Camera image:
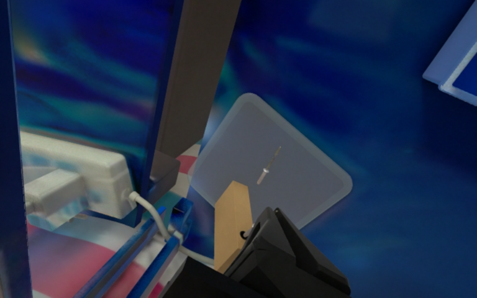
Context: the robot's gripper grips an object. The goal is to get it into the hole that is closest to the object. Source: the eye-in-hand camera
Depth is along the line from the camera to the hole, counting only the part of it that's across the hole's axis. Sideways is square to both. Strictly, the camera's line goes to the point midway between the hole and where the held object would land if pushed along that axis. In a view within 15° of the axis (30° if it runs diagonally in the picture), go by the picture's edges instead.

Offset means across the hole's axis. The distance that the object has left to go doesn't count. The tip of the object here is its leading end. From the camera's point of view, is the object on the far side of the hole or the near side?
The near side
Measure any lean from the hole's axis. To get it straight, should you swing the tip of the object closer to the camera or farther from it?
closer
